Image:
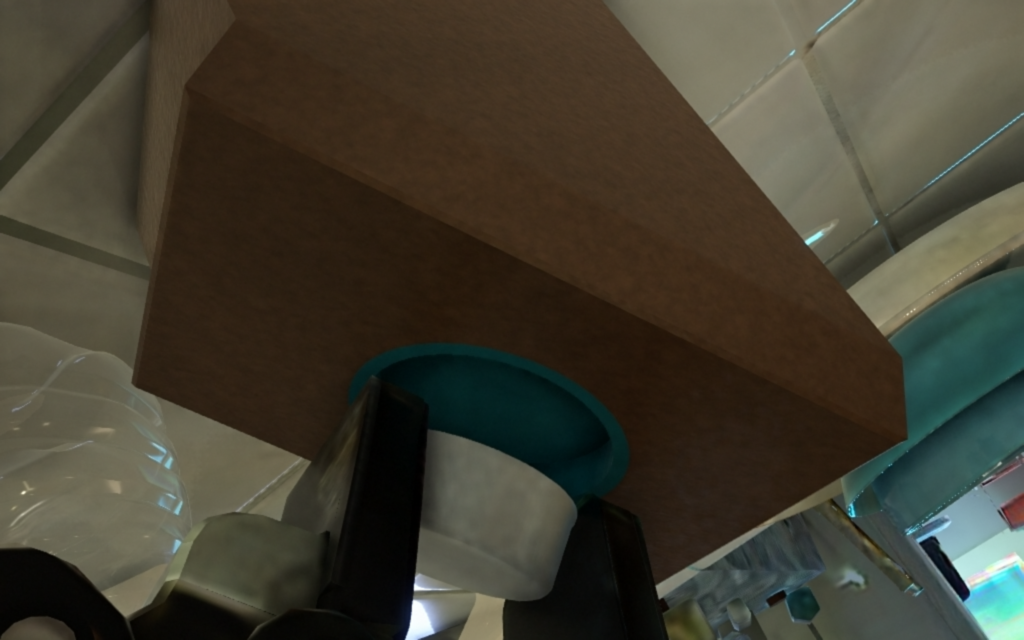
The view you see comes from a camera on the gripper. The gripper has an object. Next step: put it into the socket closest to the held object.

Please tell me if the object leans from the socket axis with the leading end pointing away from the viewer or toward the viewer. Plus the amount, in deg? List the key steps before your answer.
If it were straight, the object would be seen about 61° from end-on
It's seen about 72° from end-on
Its tail end leans 72 - 61 = 11° away from the viewer, so its leading end points toward the viewer
So: 11° toward
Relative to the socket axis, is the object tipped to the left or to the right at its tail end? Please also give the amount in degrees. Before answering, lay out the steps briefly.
Leading end at (471, 479)
10 mm back along its center line: (443, 554)
If it were straight, that would be at (451, 550)
The difference has a component of 6.0 px to the left
At about 8.34 px/mm, that's 6.0 / 8.34 = 0.7 mm
Its tail end leans asin(0.7 / 10) = 4° that way, so its leading end points to the right
So: 4° left
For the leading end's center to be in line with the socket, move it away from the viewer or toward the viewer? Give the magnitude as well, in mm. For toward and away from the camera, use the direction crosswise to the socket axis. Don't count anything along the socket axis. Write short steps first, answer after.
Leading end at (471, 479), socket at (486, 435)
Gap along the axis ≈ 4.9 mm
Pushed straight in, it lands at (481, 446)
Its miss has a component of 12.3 px away from the viewer
Scale that way ≈ 4.12 px/mm
Offset = 12.3 / 4.12 = 3.0 mm
So: 3.0 mm toward
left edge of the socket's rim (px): (363, 399)
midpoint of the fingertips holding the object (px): (465, 499)
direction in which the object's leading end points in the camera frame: [0.32, -0.82, 0.47]
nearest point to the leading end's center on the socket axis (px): (476, 467)
